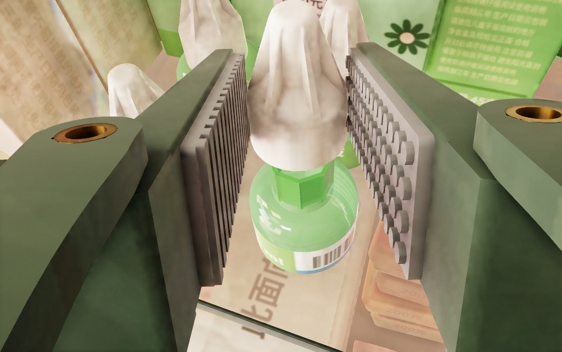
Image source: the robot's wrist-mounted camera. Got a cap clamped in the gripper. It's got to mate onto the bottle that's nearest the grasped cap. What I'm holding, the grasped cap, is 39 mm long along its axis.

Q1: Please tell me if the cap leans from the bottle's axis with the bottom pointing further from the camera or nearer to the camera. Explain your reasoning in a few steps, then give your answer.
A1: Bottom at (298, 134)
30 mm back along its center line: (294, 45)
If it were straight, that would be at (293, 52)
The difference has a component of 7.4 px further from the camera
At about 3.0 px/mm, that's 7.4 / 3.0 = 2.5 mm
Its top leans asin(2.5 / 30) = 5° that way, so its bottom points nearer to the camera
Final answer: Nearer
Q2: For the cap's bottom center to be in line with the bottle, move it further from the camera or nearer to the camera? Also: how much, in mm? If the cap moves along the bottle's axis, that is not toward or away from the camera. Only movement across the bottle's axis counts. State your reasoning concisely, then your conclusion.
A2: Bottom at (298, 134), bottle at (300, 154)
Gap along the axis ≈ 17.3 mm
Pushed straight on, it lands at (300, 168)
Its miss has a component of 14.0 px nearer to the camera
Scale that way ≈ 2.6 px/mm
Offset = 14.0 / 2.6 = 5.4 mm
Final answer: Further, 5.4 mm
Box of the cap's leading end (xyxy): [251, 101, 347, 171]
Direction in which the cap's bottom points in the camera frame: [0.06, 0.61, 0.79]
